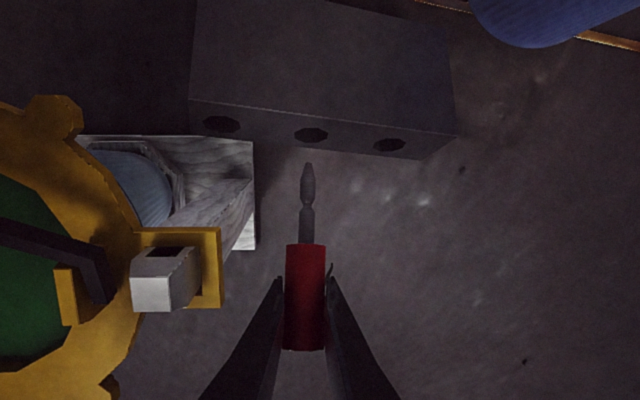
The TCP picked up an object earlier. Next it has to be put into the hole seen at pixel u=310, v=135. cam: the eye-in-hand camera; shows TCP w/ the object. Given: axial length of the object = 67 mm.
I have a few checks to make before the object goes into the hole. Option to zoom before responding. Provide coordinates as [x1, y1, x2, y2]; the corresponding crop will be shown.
[160, 20, 480, 340]
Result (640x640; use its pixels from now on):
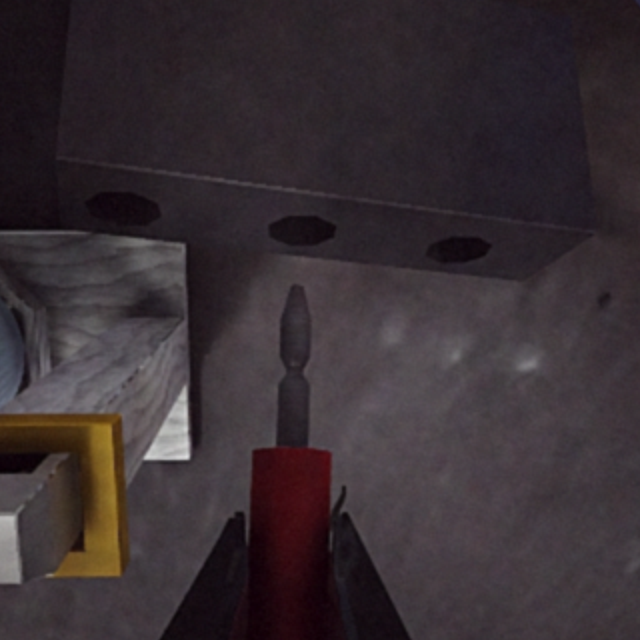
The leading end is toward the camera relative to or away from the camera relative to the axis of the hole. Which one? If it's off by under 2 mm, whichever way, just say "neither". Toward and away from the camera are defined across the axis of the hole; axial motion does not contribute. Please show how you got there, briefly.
Leading end at (297, 285), hole at (301, 231)
Gap along the axis ≈ 22.2 mm
Pushed straight in, it lands at (296, 183)
Its miss has a component of 47.8 px toward the camera
Scale that way ≈ 2.19 px/mm
Offset = 47.8 / 2.19 = 21.8 mm
Answer: toward
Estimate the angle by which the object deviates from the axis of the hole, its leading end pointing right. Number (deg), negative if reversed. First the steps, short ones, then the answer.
Leading end at (297, 285)
50 mm back along its center line: (288, 553)
If it were straight, that would be at (297, 553)
The difference has a component of 9.0 px left
At about 5.72 px/mm, that's 9.0 / 5.72 = 1.6 mm
Its rear end leans asin(1.6 / 50) = 2° that way, so its leading end points right
Answer: 2
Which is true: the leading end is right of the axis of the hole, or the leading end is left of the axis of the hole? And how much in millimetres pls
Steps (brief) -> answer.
Leading end at (297, 285), hole at (301, 231)
Gap along the axis ≈ 22.2 mm
Pushed straight in, it lands at (296, 183)
Its miss has a component of 4.8 px left
Scale that way ≈ 4.64 px/mm
Offset = 4.8 / 4.64 = 1.0 mm
Answer: left, 1.0 mm
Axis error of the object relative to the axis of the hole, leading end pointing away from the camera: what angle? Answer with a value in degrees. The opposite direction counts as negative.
-1
